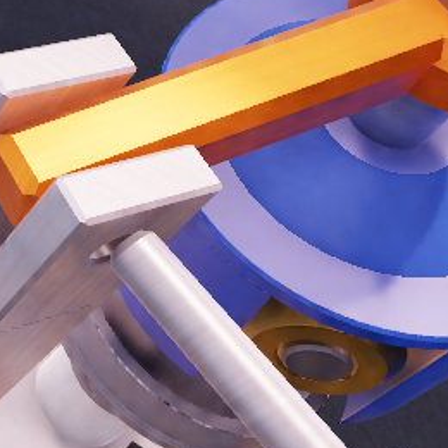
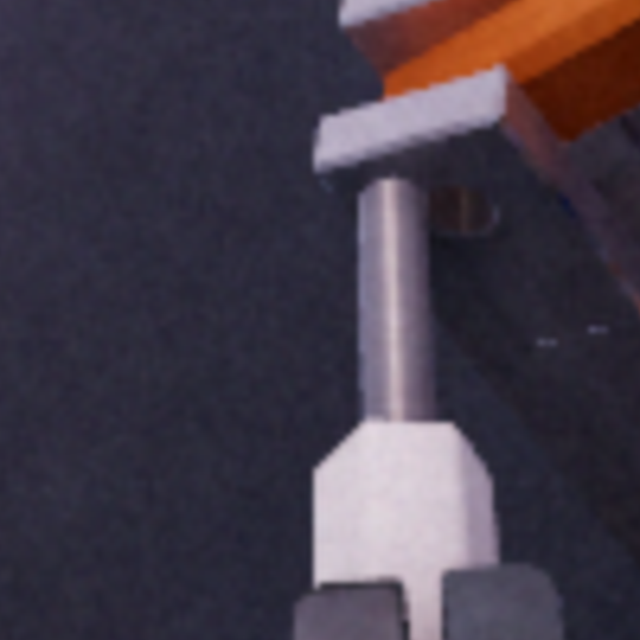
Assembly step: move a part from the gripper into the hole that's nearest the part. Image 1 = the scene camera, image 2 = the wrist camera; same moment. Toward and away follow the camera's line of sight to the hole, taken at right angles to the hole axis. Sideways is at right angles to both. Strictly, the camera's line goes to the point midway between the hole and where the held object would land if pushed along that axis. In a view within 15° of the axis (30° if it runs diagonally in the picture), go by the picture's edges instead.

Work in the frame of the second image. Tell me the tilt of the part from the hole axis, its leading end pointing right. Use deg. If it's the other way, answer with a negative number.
-9
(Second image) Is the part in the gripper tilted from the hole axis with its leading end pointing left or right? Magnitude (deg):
9° left
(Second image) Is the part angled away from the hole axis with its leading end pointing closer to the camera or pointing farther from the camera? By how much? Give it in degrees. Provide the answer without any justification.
8° farther
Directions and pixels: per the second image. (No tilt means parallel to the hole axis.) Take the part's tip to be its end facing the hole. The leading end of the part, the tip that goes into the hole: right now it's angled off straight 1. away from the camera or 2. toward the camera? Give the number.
1
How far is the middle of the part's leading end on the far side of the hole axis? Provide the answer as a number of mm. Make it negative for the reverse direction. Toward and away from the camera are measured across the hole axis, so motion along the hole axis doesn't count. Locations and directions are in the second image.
-3.1
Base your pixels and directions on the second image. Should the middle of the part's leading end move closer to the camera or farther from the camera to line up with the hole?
farther
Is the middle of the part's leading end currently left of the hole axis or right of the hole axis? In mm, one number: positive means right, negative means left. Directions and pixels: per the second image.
-6.1
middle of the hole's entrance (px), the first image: (115, 246)
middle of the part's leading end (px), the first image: (126, 242)
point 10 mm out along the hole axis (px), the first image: (166, 330)
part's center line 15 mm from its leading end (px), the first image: (234, 367)
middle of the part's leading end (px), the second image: (391, 195)
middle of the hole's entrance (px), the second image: (457, 211)
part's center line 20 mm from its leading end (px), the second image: (398, 385)
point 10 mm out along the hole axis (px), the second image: (445, 310)
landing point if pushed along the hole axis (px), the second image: (393, 178)
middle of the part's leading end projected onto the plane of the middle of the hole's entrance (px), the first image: (116, 227)
